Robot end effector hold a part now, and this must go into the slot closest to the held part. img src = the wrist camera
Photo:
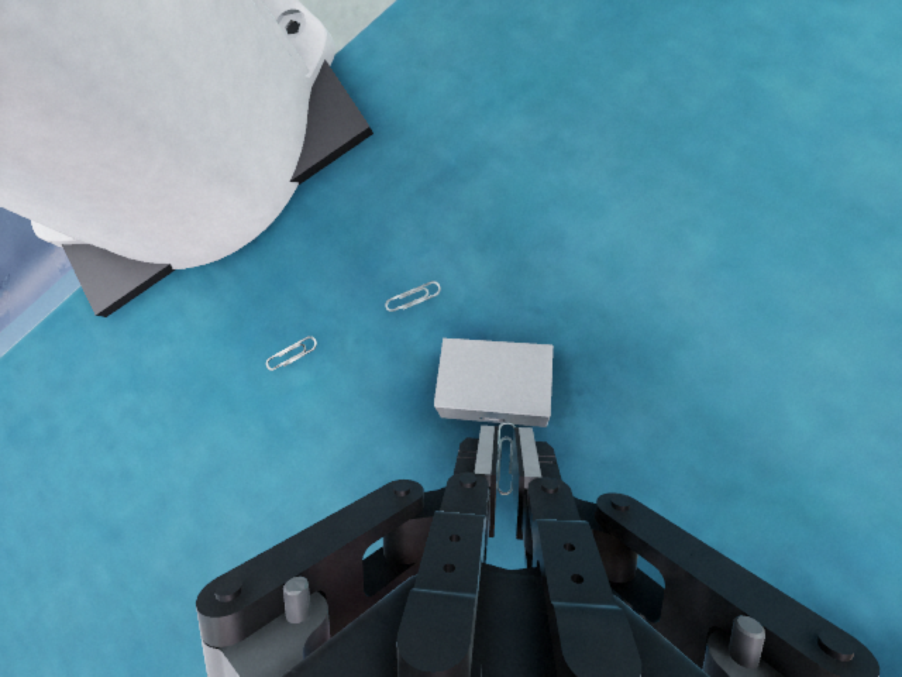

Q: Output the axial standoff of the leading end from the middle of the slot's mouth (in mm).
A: 1.4 mm
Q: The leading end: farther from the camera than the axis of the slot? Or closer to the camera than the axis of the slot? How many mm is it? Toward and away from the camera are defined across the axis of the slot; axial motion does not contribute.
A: Can't tell exactly from this view: probably between 13.0 mm closer and 1.0 mm closer. A closer look or another angle would help.
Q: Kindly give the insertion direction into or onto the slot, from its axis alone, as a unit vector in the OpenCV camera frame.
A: [0.12, -0.92, 0.38]
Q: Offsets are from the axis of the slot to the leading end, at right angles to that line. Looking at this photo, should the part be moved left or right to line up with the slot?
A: It should be moved left.
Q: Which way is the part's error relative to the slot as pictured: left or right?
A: Right
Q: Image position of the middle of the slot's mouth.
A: [492, 419]
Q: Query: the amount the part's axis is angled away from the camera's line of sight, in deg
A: 80°
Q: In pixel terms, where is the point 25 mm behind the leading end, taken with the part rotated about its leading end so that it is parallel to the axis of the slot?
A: [503, 486]
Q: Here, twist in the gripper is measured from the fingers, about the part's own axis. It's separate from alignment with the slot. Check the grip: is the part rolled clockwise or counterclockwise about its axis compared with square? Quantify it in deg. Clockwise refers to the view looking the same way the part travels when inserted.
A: Unclear from this view: probably between 22° clockwise and 14° counterclockwise. A closer look or another angle would help.
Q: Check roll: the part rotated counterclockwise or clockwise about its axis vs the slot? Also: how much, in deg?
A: Hard to tell from this view: probably between 21° clockwise and 14° counterclockwise. A closer look or another angle would help.
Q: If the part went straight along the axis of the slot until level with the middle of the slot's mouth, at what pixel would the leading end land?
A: [508, 418]
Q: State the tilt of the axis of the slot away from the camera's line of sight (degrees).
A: 77°
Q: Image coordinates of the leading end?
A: [507, 421]
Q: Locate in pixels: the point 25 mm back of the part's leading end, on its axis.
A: [503, 486]
